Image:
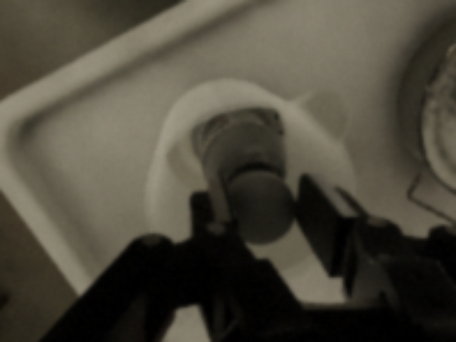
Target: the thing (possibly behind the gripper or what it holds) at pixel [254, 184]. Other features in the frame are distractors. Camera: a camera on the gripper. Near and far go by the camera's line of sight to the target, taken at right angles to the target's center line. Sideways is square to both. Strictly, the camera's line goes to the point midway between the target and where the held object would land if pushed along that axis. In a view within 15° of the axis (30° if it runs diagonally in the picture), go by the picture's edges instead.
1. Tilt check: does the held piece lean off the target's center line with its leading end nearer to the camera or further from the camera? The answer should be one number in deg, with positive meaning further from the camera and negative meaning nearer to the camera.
13
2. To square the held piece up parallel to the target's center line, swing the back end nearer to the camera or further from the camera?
Further
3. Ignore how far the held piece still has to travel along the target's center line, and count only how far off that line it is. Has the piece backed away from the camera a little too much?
Yes
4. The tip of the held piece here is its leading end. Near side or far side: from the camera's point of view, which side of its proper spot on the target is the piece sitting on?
Far side
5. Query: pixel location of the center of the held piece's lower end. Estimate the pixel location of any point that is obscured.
[256, 206]
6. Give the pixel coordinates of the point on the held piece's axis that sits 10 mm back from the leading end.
[261, 212]
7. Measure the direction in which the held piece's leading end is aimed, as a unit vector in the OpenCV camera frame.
[0.02, -0.18, 0.98]
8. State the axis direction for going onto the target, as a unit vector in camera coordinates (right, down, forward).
[0.01, -0.41, 0.91]
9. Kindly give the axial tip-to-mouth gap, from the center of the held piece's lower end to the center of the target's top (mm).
9 mm
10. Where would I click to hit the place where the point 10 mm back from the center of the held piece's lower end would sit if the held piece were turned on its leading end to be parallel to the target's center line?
[261, 218]
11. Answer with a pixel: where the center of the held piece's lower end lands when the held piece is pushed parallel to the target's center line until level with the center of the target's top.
[251, 196]
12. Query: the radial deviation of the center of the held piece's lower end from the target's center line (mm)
6 mm
